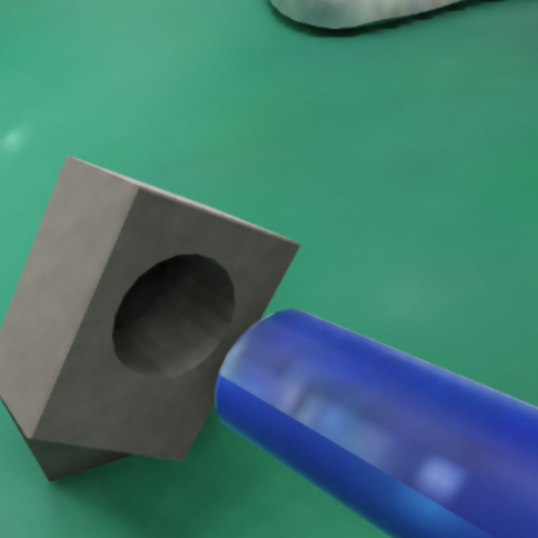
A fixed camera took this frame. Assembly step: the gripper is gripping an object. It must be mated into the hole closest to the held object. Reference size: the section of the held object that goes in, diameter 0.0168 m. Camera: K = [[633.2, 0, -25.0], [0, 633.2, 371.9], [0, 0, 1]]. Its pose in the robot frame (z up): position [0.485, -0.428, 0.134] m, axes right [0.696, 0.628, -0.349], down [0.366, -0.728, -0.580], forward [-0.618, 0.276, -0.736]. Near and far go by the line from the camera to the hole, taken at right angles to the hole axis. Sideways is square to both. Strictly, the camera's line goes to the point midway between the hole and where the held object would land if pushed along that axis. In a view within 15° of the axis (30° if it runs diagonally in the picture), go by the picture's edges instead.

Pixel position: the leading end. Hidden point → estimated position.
(258, 367)
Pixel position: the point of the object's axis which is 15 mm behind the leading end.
(373, 429)
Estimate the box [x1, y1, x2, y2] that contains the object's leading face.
[208, 305, 306, 424]
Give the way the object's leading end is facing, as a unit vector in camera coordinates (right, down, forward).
[-0.47, -0.44, 0.76]
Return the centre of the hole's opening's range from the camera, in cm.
10.1 cm
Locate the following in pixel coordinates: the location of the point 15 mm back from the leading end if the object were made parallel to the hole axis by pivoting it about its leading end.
(353, 432)
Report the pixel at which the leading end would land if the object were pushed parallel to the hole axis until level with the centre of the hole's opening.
(173, 308)
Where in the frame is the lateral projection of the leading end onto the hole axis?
(258, 380)
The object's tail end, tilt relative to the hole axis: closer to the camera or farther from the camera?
farther
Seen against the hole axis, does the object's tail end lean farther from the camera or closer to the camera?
farther
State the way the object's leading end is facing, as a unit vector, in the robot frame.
[-0.96, 0.24, -0.14]
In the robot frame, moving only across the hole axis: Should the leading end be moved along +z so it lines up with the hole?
no
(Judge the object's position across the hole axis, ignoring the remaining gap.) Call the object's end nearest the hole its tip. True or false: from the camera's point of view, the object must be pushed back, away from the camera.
True
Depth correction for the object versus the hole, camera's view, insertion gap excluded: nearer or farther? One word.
farther
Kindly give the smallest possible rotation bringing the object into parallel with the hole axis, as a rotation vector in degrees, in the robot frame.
[0, -7, -10]
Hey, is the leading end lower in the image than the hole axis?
no
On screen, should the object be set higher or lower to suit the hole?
lower
